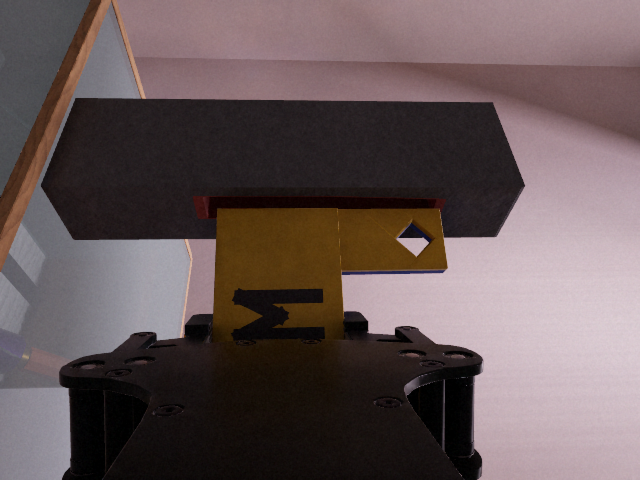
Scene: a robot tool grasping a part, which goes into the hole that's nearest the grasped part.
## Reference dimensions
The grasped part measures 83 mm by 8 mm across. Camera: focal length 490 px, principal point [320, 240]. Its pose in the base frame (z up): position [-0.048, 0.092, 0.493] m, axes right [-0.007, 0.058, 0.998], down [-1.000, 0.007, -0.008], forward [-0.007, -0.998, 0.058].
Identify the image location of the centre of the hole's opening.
[321, 207]

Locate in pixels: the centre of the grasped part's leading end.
[330, 212]

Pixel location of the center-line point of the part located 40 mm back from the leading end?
[335, 316]

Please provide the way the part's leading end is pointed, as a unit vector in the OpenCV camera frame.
[-0.04, -0.93, 0.36]

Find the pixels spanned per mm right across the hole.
2.6

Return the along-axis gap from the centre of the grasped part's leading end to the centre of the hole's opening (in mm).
2.8 mm

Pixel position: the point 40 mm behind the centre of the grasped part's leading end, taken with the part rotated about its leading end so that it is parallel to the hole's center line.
[336, 306]

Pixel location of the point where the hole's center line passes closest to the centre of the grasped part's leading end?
[321, 213]

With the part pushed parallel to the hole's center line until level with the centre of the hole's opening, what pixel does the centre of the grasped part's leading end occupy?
[329, 206]

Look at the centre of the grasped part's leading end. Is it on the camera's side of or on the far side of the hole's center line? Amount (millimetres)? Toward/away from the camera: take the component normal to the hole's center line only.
camera's side, 0.4 mm

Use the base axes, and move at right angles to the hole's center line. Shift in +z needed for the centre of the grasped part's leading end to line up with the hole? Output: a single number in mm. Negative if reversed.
-3.2

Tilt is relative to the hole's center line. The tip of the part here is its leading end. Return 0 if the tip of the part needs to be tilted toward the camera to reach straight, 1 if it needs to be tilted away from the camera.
1

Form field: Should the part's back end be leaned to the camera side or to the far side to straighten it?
The back end should be leaned 15° to the camera side.

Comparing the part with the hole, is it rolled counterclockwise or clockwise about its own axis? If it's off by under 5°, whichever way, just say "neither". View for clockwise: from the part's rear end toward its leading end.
neither

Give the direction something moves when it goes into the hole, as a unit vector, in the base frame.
[0.80, -0.60, 0.00]

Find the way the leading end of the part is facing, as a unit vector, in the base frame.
[0.93, -0.37, -0.01]

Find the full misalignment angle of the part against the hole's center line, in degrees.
15°
